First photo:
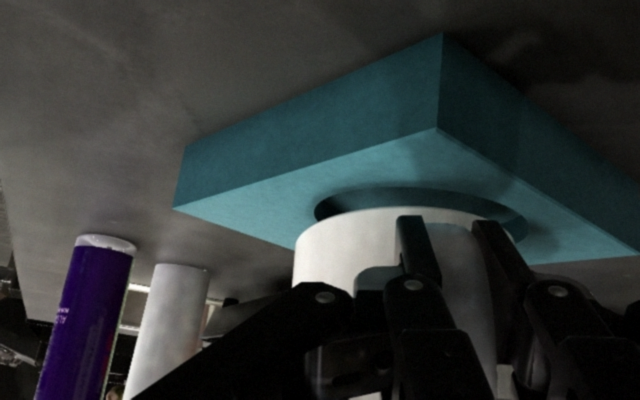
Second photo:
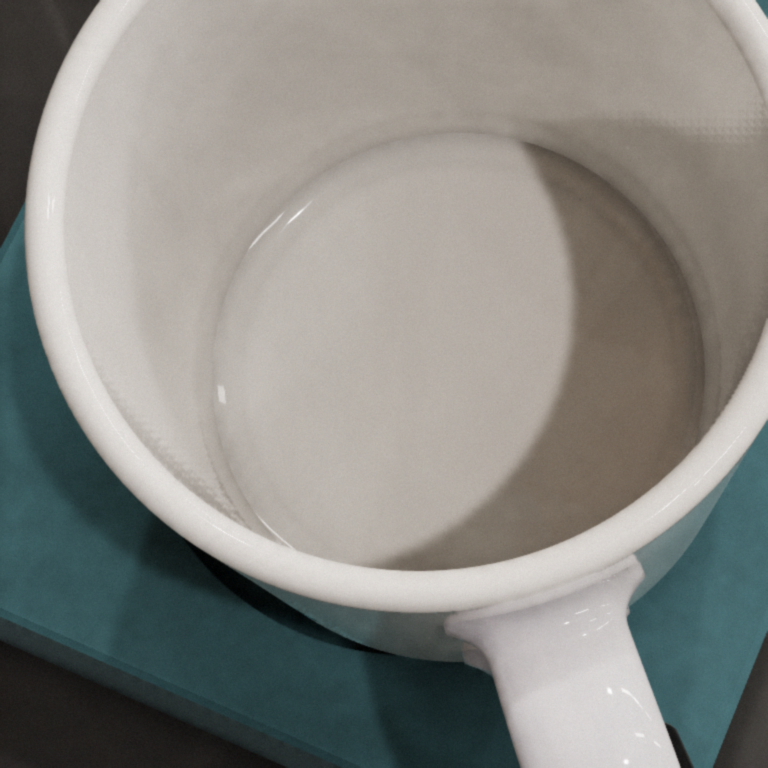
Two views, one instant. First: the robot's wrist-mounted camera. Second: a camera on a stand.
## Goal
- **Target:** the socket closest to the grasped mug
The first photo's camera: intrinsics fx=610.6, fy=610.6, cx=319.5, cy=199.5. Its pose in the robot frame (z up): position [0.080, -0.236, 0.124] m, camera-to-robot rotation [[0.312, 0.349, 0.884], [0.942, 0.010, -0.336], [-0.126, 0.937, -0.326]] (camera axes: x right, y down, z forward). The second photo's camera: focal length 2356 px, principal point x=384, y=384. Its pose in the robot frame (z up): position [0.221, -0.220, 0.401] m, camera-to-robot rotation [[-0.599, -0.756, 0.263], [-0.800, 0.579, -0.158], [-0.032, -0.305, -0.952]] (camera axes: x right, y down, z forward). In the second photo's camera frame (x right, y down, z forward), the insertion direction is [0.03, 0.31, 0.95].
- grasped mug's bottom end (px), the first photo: x=402, y=250
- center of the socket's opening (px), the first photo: x=418, y=225
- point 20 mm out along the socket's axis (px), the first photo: x=414, y=273
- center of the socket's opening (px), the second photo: x=410, y=386
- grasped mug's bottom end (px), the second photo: x=459, y=383
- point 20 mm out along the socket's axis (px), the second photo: x=407, y=345
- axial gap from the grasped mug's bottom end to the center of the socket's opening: 13 mm
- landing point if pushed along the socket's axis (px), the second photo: x=460, y=408
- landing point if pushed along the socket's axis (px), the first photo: x=405, y=219
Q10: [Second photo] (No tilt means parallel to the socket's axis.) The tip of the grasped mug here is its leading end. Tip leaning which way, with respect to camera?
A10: Away from the camera.
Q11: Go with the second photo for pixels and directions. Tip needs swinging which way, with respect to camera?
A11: Toward the camera.
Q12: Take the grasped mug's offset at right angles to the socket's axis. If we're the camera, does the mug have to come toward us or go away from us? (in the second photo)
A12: away from us
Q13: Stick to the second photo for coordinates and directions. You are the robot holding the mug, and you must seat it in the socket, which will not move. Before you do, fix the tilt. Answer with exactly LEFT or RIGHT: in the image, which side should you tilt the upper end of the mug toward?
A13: RIGHT
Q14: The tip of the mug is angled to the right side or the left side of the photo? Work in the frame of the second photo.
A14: It is angled to the right side.
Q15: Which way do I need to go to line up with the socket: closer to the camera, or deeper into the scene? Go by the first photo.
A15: Deeper into the scene.
